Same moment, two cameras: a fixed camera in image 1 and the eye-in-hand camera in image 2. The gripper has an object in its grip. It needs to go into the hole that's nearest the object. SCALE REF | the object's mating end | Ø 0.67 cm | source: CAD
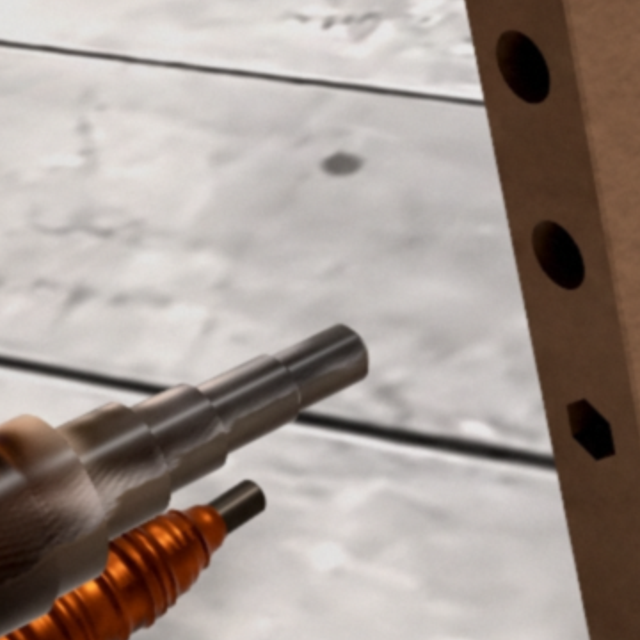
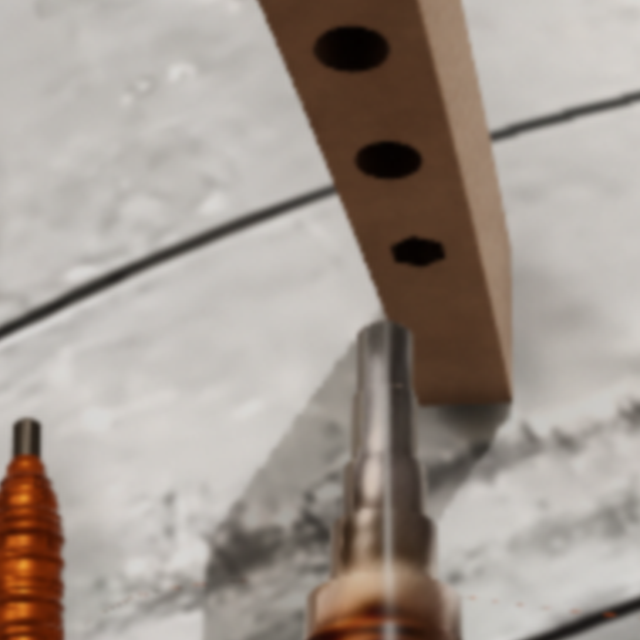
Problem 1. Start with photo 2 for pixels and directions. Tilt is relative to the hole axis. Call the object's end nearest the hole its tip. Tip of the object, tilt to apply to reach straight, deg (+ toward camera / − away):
4.6°
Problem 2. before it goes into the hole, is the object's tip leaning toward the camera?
no
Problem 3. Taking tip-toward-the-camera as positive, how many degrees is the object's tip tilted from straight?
-4.6 degrees
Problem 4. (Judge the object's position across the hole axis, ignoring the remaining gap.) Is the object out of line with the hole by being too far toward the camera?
Yes
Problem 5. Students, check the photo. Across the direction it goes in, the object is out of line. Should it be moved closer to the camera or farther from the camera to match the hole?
Farther
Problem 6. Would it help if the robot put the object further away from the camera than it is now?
Yes
